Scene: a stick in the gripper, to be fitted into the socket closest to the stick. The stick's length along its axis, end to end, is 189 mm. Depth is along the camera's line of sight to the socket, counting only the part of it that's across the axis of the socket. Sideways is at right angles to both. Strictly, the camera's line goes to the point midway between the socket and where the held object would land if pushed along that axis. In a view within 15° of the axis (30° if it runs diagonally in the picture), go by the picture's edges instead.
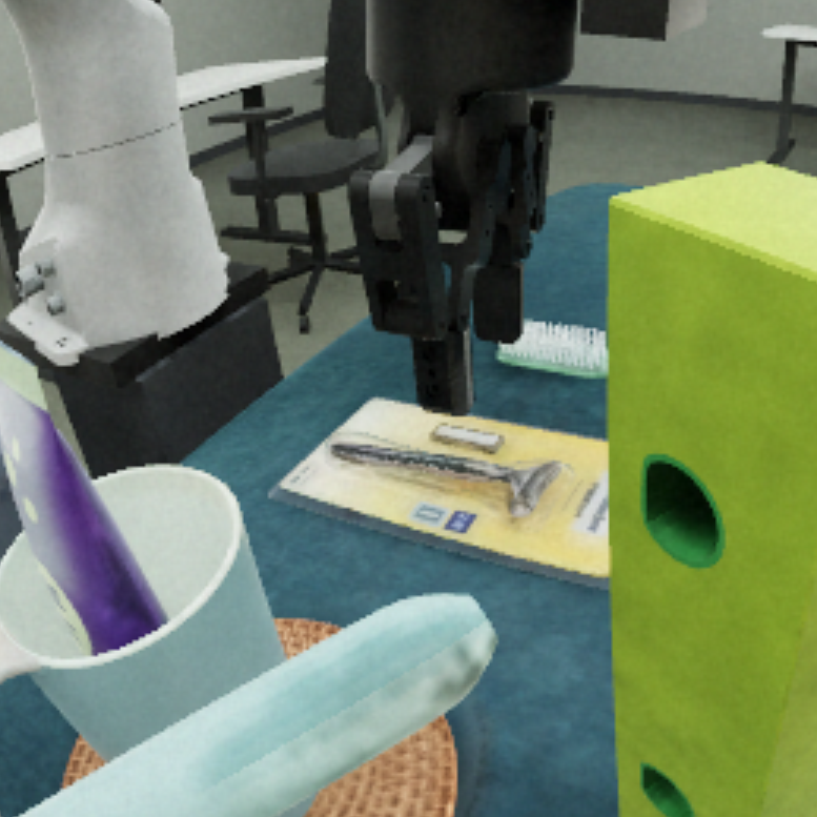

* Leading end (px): (483, 619)
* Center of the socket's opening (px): (676, 512)
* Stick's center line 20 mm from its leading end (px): (344, 701)
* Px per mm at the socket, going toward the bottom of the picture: 7.3
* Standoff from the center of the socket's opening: 29.7 mm
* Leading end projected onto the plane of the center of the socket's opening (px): (655, 514)
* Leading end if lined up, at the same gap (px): (499, 622)
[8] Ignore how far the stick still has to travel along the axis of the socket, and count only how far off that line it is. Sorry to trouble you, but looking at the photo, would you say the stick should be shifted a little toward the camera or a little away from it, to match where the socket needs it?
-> toward
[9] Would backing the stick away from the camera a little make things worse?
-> Yes
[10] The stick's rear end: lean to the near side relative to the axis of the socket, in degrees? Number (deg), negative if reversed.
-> -10.3
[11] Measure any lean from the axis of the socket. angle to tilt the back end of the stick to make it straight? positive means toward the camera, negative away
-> +10.3°
